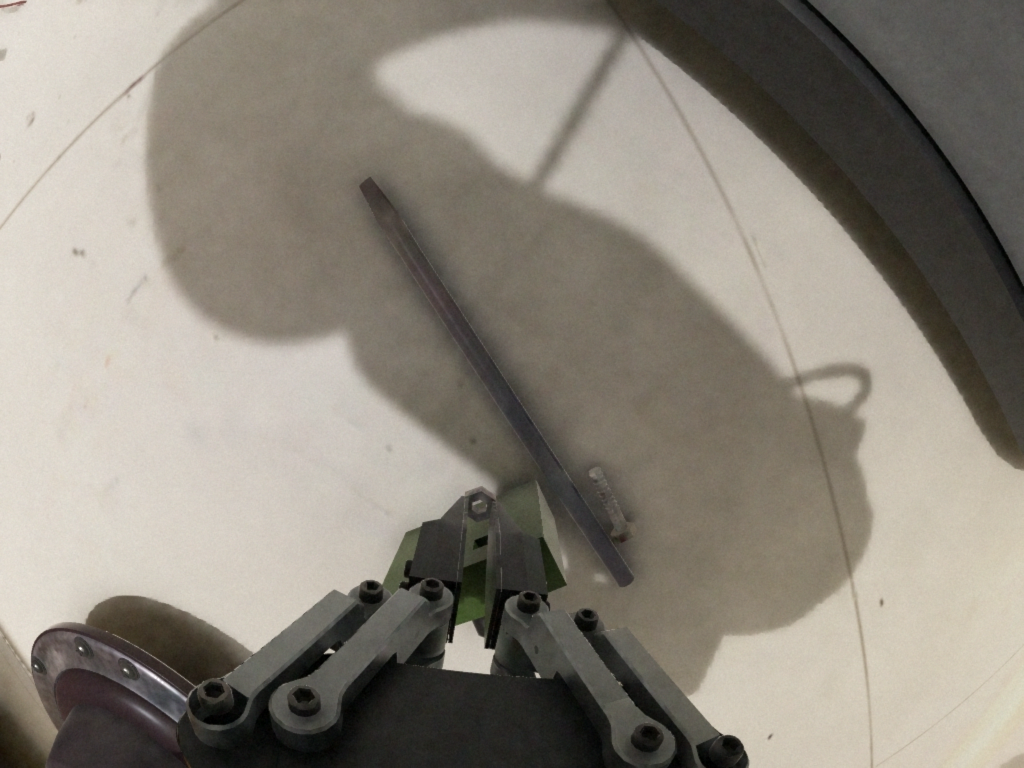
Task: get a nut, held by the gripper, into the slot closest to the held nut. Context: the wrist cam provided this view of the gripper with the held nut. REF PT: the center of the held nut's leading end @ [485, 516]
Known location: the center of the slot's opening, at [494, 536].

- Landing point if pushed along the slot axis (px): [494, 533]
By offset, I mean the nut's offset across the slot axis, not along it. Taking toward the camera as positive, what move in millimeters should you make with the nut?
2.5 mm
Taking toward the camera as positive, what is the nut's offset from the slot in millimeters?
-2.5 mm
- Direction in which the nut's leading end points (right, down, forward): [0.37, 0.89, 0.25]
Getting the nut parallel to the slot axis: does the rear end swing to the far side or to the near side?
Far side
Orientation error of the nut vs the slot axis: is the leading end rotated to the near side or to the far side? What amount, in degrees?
Far side, 7°
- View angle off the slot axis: 67°
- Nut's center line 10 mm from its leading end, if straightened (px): [473, 492]
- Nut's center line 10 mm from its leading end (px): [474, 493]
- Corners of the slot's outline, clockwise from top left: [474, 540], [516, 523], [516, 532], [472, 550]
